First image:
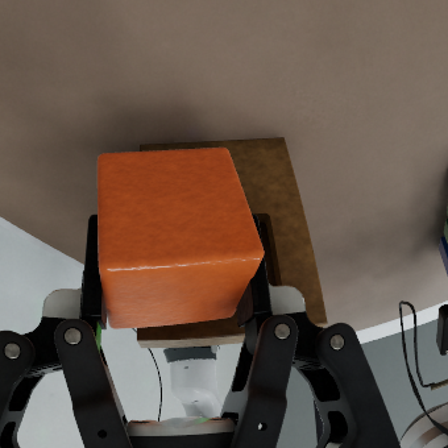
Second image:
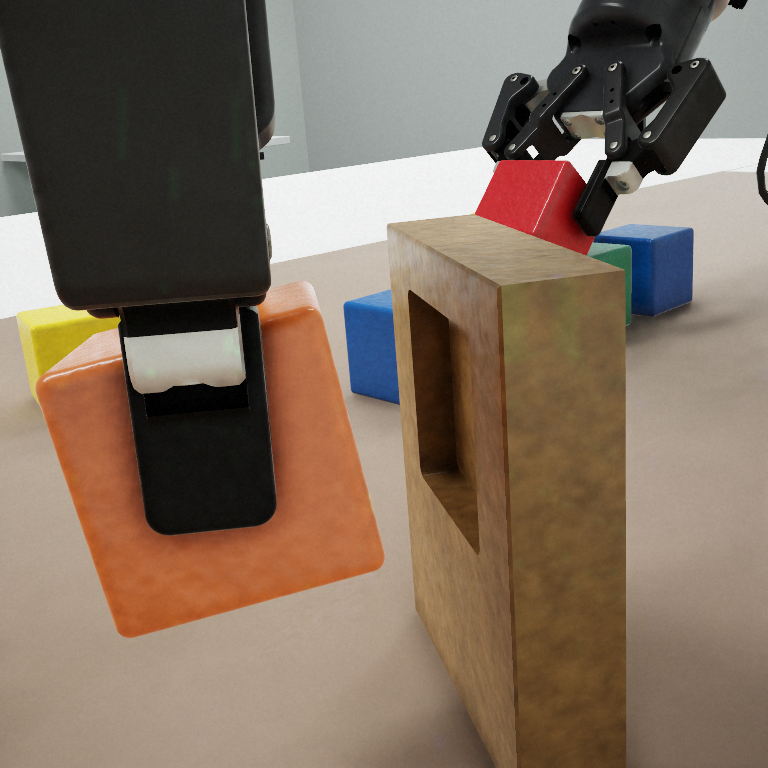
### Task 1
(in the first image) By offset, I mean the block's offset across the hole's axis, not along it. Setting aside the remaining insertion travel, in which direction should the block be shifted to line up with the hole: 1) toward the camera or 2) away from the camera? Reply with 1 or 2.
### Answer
2
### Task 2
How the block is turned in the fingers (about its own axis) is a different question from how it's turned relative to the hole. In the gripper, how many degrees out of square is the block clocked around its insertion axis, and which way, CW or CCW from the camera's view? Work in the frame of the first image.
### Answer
5° CCW
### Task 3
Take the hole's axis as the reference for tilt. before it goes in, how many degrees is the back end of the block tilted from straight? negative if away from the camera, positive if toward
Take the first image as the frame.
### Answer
-10°
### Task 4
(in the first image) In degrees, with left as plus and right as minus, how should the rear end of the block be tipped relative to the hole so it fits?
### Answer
+4°
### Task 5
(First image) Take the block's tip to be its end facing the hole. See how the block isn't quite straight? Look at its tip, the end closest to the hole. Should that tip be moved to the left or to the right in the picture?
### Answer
Right
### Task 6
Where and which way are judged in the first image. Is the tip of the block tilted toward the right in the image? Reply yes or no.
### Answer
no
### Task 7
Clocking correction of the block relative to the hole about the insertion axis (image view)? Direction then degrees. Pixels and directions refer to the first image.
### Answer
CW 6 deg
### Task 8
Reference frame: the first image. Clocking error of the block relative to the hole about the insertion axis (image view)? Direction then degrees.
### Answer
CCW 6 deg
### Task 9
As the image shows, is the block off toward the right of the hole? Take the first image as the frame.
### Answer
No
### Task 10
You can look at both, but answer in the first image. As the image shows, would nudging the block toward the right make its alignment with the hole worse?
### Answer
No
